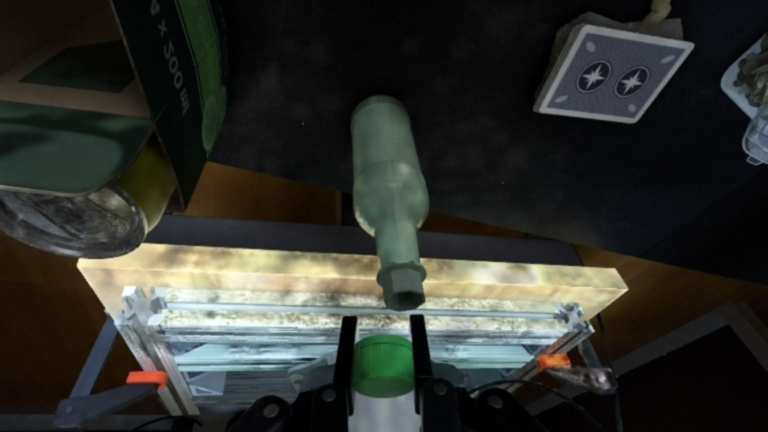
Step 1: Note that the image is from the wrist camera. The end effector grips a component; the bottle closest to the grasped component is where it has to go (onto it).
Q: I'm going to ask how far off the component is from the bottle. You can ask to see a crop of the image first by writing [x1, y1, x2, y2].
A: [300, 240, 490, 430]
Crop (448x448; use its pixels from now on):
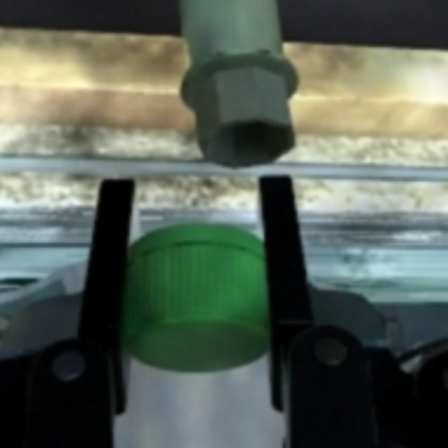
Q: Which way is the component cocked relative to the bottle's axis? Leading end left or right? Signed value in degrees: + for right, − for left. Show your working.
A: Leading end at (197, 257)
10 mm back along its center line: (198, 313)
If it were straight, that would be at (202, 314)
The difference has a component of 3.5 px left
At about 5.8 px/mm, that's 3.5 / 5.8 = 0.6 mm
Its rear end leans asin(0.6 / 10) = 3° that way, so its leading end points right
So: 3
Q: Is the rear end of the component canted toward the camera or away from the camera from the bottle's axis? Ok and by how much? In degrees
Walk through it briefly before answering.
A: If it were straight, the component would be seen about 67° from end-on
It's seen about 65° from end-on
Its rear end leans 67 - 65 = 2° toward the camera, so its leading end points away from the camera
So: 2° toward
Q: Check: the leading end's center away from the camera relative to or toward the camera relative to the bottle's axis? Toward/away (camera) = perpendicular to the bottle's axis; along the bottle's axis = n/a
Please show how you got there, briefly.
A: Leading end at (197, 257), bottle at (247, 144)
Gap along the axis ≈ 25.0 mm
Pushed straight on, it lands at (187, 135)
Its miss has a component of 15.7 px toward the camera
Scale that way ≈ 2.51 px/mm
Offset = 15.7 / 2.51 = 6.3 mm
So: Toward
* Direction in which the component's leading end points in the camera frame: [-0.02, -0.70, 0.72]
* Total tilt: 4°
